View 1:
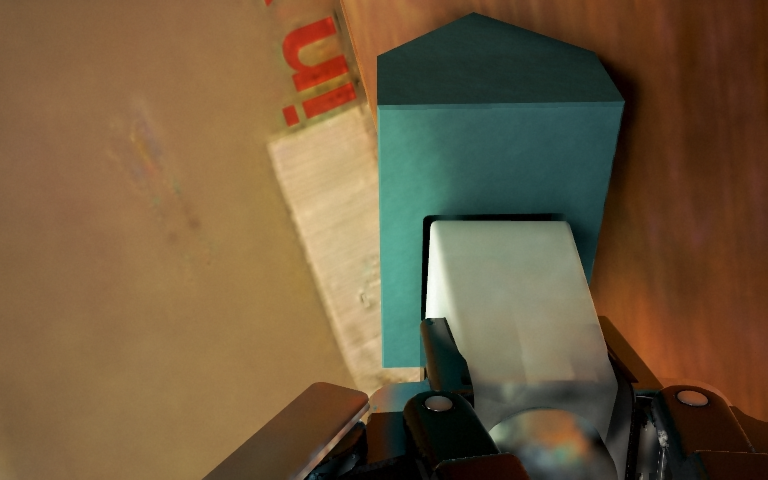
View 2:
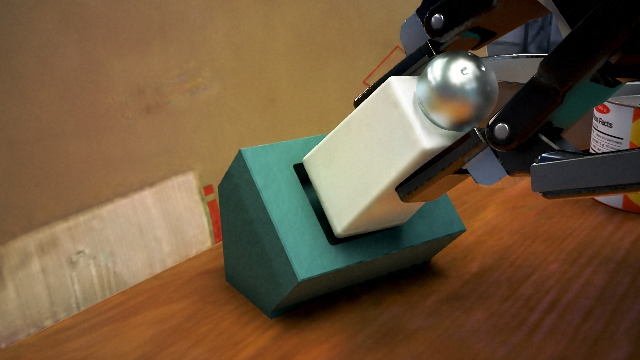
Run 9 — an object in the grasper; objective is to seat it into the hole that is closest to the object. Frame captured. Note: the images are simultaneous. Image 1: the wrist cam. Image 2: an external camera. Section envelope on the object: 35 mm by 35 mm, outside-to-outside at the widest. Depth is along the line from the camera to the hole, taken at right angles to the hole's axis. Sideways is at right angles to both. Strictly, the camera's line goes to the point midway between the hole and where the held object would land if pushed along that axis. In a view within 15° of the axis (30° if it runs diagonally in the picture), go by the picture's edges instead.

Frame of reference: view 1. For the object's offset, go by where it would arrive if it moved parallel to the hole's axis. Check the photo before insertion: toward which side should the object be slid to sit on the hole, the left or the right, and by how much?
The left, 0.6 mm
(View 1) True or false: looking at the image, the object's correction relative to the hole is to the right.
False
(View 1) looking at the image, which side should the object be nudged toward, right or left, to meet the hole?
left
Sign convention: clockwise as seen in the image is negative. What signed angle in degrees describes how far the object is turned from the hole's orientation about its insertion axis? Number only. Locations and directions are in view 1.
-2
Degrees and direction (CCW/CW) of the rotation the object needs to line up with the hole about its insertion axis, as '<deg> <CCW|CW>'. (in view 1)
2 CCW
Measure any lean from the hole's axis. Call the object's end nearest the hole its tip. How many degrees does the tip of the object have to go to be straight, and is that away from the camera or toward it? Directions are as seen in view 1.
4°, toward the camera
